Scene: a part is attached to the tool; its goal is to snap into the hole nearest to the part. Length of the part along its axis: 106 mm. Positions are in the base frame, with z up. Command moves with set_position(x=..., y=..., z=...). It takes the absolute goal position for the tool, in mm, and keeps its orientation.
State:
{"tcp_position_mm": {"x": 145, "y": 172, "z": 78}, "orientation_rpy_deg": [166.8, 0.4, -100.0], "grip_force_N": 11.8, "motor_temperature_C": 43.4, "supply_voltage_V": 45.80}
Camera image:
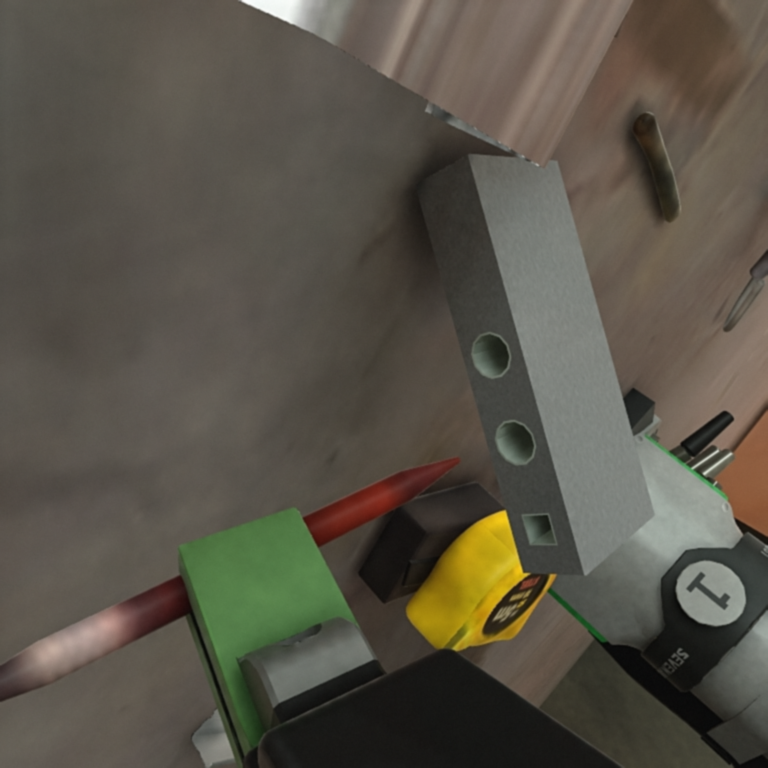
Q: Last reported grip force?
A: 11.8 N

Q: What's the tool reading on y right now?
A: 172 mm
